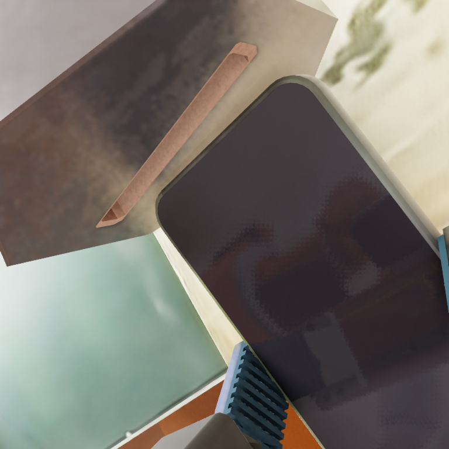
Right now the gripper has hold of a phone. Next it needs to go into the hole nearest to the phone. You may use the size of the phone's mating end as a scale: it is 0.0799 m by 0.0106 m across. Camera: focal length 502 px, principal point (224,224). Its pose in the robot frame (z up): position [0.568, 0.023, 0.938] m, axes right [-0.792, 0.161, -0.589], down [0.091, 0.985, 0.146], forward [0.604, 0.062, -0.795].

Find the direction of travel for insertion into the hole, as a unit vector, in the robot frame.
[0.52, -0.85, 0.00]
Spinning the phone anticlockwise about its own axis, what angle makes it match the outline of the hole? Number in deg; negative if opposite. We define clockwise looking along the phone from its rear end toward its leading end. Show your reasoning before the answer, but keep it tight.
Across its leading end, its midline runs from (159,195) to (288,71)
Matched to the hole, that would run from (158,195) to (289,71)
So it's rolled about 1° anticlockwise
Answer: -1
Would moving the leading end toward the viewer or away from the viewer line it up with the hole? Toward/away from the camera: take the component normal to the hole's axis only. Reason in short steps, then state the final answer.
Leading end at (216,140), hole at (168,148)
Gap along the axis ≈ 5.8 mm
Pushed straight in, it lands at (207,128)
Its miss has a component of 6.4 px away from the viewer
Scale that way ≈ 1.29 px/mm
Offset = 6.4 / 1.29 = 5.0 mm
Answer: toward
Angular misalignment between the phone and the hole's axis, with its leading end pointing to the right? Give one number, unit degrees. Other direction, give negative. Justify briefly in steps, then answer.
Leading end at (216,140)
50 mm back along its center line: (305,259)
If it were straight, that would be at (303,259)
The difference has a component of 3.4 px to the right
At about 3.09 px/mm, that's 3.4 / 3.09 = 1.1 mm
Its rear end leans asin(1.1 / 50) = 1° that way, so its leading end points to the left
Answer: -1
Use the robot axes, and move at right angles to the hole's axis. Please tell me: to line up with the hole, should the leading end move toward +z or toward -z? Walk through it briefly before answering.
Move to the right ≈ -14.7 mm, along [-0.72, -0.44, -0.53]
Move away from the viewer ≈ -4.9 mm, along [0.45, 0.28, -0.85]
z: -14.7 × -0.53 + -4.9 × -0.85 = 12.0 mm
Answer: +z
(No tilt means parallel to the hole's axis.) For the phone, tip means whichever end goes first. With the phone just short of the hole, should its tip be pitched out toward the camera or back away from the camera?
Back away from the camera
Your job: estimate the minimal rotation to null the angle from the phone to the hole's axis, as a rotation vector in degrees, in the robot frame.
[9, 6, 5]
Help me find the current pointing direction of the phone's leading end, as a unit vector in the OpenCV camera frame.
[-0.59, -0.80, 0.05]
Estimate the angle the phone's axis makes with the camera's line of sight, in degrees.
79 degrees
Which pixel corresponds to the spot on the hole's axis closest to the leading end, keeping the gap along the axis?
(177,161)
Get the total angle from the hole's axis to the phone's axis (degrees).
12 degrees
